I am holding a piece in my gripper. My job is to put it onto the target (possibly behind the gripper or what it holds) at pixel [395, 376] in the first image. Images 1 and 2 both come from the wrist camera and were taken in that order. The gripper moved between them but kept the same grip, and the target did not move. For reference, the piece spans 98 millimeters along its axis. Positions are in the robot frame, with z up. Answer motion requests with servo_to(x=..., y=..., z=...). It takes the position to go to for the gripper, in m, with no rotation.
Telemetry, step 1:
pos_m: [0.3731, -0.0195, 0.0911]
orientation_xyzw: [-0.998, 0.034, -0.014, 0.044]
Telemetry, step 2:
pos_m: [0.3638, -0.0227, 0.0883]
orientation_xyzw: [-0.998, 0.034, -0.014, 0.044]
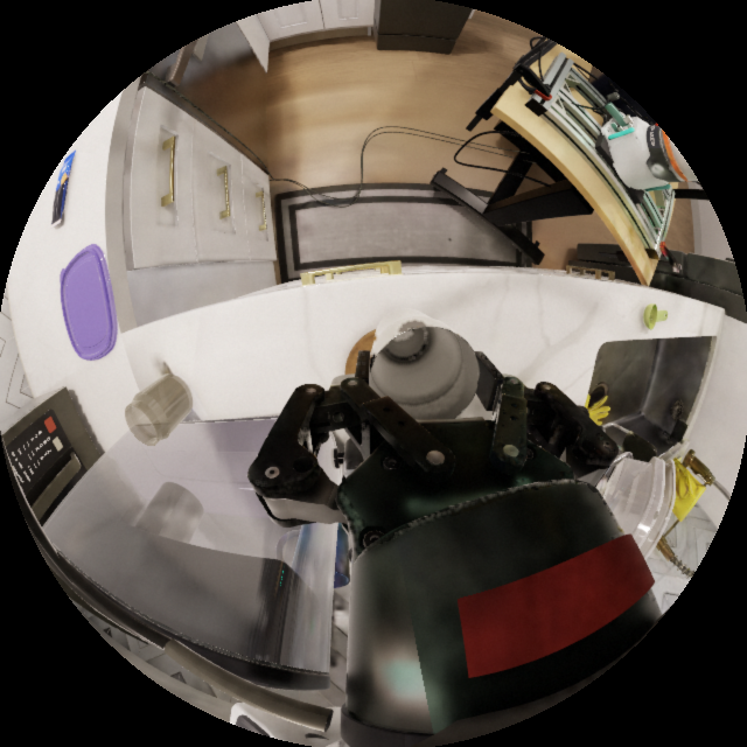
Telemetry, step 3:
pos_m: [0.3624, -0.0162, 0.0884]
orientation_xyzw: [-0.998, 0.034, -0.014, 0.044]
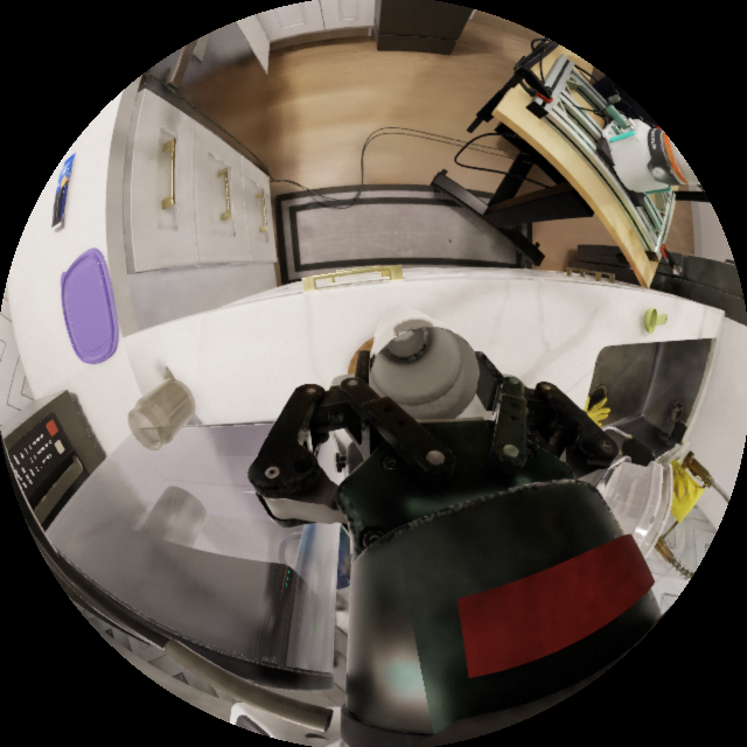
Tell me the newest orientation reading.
[-0.998, 0.034, -0.014, 0.044]
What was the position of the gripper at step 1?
[0.3731, -0.0195, 0.0911]
